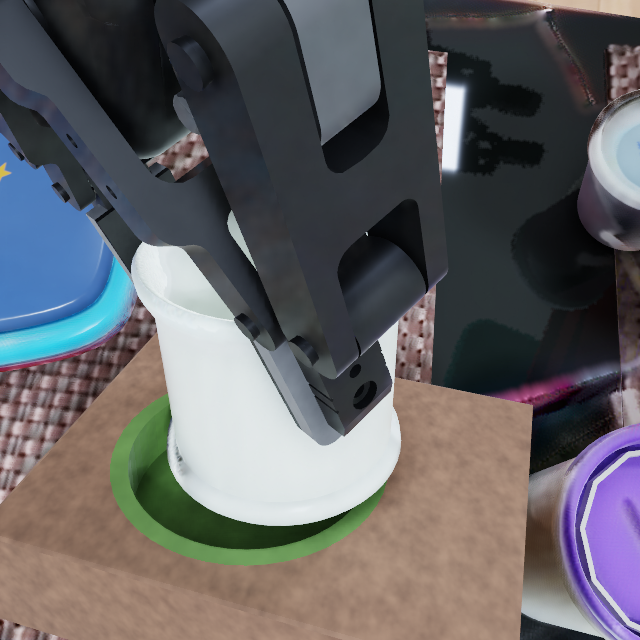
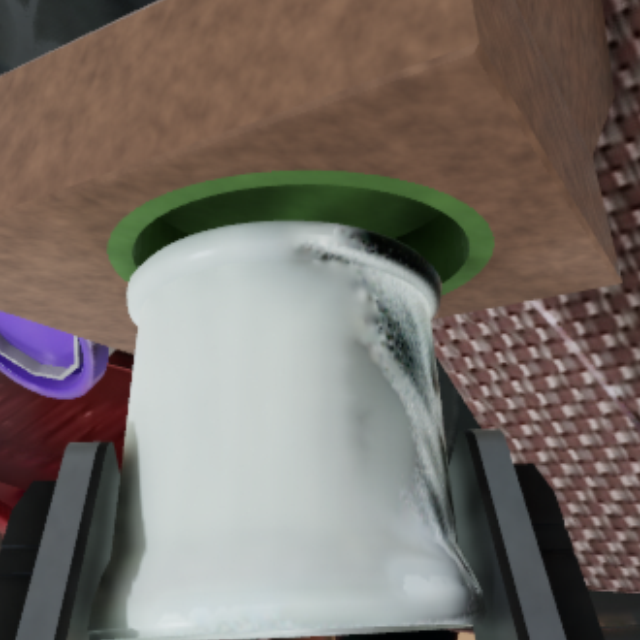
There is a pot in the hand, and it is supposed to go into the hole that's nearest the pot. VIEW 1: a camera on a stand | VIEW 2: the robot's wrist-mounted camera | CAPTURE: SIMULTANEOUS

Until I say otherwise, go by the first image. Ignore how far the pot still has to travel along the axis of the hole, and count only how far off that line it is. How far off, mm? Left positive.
-9.2 mm

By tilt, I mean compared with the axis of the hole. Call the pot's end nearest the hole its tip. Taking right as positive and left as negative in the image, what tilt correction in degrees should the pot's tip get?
-3°

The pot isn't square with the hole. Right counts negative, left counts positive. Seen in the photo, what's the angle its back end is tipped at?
3°

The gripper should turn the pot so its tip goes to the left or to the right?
So the tip goes to the left.

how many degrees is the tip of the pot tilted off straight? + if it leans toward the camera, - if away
-2°

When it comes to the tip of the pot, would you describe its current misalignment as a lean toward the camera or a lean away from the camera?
Away

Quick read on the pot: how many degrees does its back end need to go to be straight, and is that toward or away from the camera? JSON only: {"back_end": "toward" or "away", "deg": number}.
{"back_end": "away", "deg": 2}

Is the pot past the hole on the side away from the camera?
Yes
